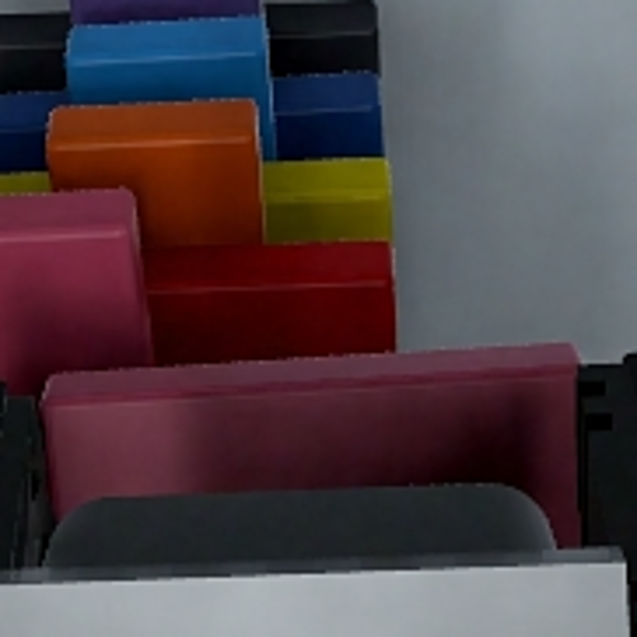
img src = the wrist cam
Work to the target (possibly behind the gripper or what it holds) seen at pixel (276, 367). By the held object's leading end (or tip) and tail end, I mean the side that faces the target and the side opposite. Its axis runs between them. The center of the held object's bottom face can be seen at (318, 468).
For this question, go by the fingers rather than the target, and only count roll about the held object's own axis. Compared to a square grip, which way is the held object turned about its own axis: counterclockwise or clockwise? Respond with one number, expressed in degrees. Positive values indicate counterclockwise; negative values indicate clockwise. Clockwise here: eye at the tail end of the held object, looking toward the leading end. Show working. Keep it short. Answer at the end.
Across its leading end, its midline runs from (57, 484) to (583, 452)
Square in the fingers, that would run from (56, 478) to (583, 457)
So it's rolled about 1° counterclockwise
Answer: 1
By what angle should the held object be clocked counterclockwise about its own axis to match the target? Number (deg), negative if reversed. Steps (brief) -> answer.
Across its leading end, its midline runs from (57, 484) to (583, 452)
Matched to the target, that would run from (56, 477) to (583, 459)
So it's rolled about 2° counterclockwise
Answer: -2
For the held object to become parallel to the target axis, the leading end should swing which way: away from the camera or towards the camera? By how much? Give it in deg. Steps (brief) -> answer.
If it were straight, the held object would be seen about 42° from end-on
It's seen about 22° from end-on
Its tail end leans 42 - 22 = 20° towards the camera, so its leading end points away from the camera
Answer: Towards, 20°
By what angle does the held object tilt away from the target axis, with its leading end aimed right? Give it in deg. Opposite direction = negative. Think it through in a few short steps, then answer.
Leading end at (318, 468)
10 mm back along its center line: (319, 518)
If it were straight, that would be at (320, 555)
The difference has a component of 0.7 px left
At about 12.86 px/mm, that's 0.7 / 12.86 = 0.1 mm
Its tail end leans asin(0.1 / 10) = 1° that way, so its leading end points right
Answer: 1
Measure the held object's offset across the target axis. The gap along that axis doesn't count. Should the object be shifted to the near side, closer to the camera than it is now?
No
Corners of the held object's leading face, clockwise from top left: (46, 370), (577, 337), (589, 565), (68, 595)
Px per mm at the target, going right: 10.7
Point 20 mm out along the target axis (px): (276, 516)
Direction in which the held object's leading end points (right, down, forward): [0.04, -0.19, 0.98]
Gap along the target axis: 26.8 mm
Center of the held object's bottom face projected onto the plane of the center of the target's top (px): (314, 267)
